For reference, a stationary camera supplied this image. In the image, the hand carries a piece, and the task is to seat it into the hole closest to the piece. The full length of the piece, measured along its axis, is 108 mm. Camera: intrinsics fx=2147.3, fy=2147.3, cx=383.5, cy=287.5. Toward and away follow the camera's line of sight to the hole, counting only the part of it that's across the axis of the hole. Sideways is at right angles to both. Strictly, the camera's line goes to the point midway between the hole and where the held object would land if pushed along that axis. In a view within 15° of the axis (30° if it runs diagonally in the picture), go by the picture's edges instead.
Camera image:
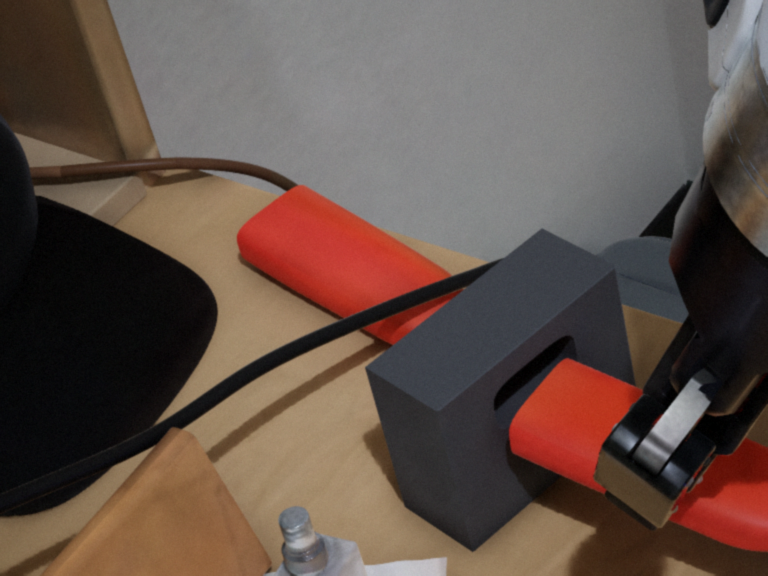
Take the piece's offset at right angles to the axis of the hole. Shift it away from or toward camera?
Toward
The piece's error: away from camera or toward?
Away from the camera.
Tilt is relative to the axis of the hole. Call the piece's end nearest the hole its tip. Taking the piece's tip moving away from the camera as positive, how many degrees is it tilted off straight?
-9.1°
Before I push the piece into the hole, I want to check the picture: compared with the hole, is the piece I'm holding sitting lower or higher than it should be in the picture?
lower
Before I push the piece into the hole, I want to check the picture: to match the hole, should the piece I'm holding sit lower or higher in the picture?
higher
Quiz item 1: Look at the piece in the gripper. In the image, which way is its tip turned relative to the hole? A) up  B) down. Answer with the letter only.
B
